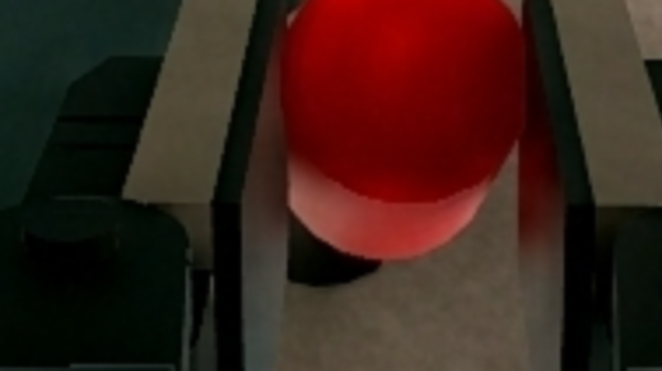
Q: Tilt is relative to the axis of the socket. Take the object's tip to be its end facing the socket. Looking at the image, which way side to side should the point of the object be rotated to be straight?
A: Left
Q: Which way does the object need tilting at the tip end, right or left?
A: Left
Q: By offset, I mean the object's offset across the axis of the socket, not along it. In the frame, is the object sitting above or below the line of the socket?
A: Below
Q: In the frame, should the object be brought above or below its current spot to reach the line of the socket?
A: Above
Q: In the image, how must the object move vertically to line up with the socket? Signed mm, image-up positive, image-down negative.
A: +0.9 mm
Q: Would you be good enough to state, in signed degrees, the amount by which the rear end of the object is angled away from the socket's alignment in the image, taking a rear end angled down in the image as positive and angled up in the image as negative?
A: -2°
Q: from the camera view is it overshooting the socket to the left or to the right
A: to the right
